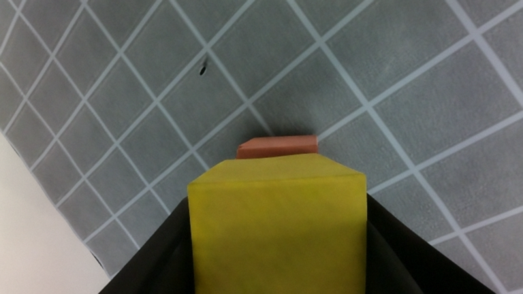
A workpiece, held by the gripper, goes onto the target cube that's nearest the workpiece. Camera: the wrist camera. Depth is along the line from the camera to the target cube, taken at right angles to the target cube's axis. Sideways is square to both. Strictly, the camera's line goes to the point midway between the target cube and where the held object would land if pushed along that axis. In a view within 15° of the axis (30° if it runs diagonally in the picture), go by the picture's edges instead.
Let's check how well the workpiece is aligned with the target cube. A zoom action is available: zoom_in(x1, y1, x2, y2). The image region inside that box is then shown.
zoom_in(150, 54, 390, 294)
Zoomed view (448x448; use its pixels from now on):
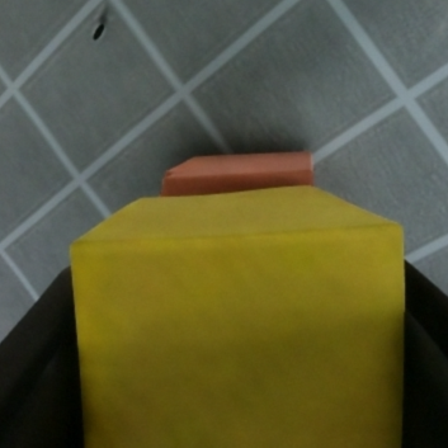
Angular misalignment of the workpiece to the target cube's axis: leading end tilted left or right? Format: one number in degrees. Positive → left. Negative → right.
9
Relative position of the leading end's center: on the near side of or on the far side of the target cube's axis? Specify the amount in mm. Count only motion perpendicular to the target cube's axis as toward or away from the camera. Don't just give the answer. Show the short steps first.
Leading end at (228, 277), target cube at (231, 253)
Gap along the axis ≈ 6.7 mm
Pushed straight on, it lands at (234, 262)
Its miss has a component of 7.0 px to the far side
Scale that way ≈ 4.22 px/mm
Offset = 7.0 / 4.22 = 1.7 mm
Final answer: 1.7 mm to the far side
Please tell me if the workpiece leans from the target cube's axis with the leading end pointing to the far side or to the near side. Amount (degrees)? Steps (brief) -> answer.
Leading end at (228, 277)
30 mm back along its center line: (233, 366)
If it were straight, that would be at (178, 392)
The difference has a component of 43.0 px to the near side
At about 6.93 px/mm, that's 43.0 / 6.93 = 6.2 mm
Its back end leans asin(6.2 / 30) = 12° that way, so its leading end points to the far side
Final answer: 12° to the far side
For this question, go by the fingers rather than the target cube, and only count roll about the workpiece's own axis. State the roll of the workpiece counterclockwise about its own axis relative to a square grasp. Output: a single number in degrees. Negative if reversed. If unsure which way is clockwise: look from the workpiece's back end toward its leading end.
-1
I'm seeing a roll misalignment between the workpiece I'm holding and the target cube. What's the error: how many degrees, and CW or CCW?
2° CW
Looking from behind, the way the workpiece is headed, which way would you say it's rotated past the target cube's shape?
Clockwise.
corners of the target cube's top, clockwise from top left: (145, 178), (313, 169), (322, 332), (164, 323)
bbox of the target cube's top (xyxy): [145, 169, 322, 332]
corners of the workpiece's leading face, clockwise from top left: (138, 193), (312, 185), (317, 361), (148, 365)
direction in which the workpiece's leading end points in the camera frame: [0.04, -0.06, 1.00]
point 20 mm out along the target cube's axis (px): (208, 302)
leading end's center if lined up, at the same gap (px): (225, 267)
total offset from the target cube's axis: 2.1 mm
